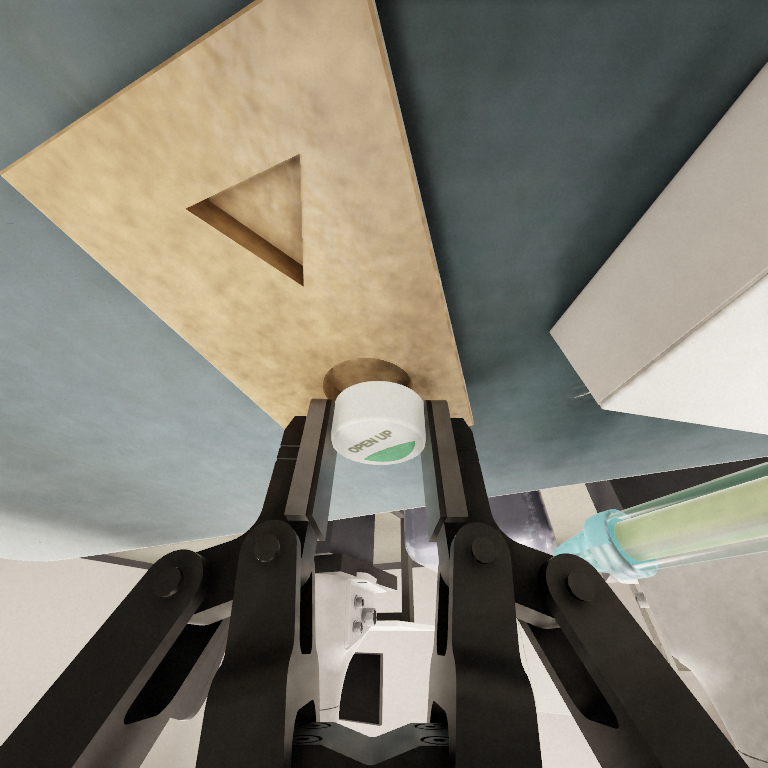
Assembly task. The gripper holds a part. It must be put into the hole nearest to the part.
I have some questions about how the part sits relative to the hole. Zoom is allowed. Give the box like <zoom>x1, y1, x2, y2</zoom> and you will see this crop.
<zoom>290, 320, 480, 510</zoom>
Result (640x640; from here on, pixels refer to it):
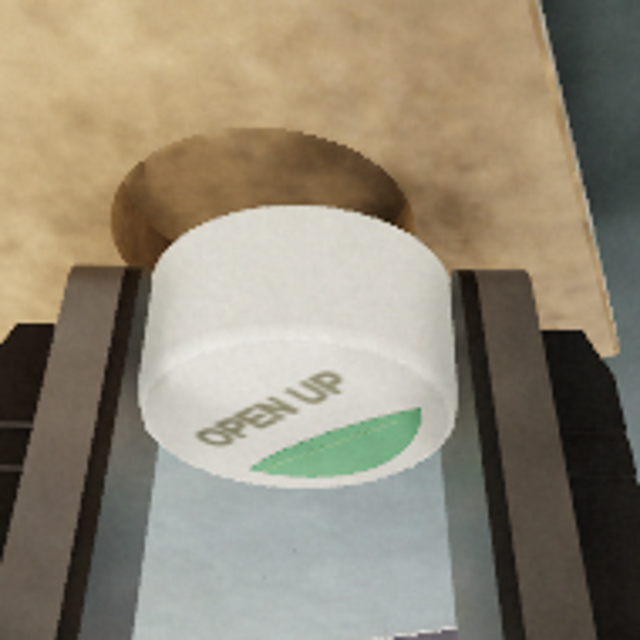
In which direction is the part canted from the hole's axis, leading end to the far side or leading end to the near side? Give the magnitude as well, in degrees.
1.3° to the near side
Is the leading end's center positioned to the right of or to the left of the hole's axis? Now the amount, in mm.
4 mm right
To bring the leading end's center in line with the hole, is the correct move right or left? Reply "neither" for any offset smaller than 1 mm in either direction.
Left
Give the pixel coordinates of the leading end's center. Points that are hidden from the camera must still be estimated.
[301, 301]
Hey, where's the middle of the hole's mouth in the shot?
[263, 236]
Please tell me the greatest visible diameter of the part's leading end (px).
302
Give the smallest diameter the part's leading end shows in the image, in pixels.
174
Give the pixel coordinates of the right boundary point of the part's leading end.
[451, 308]
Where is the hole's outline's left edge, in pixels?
[110, 229]
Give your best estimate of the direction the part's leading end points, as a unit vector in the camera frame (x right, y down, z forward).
[0.02, -0.77, 0.64]
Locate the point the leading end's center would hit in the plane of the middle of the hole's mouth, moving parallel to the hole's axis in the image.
[303, 235]
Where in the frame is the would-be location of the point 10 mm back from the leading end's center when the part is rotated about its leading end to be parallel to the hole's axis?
[298, 385]
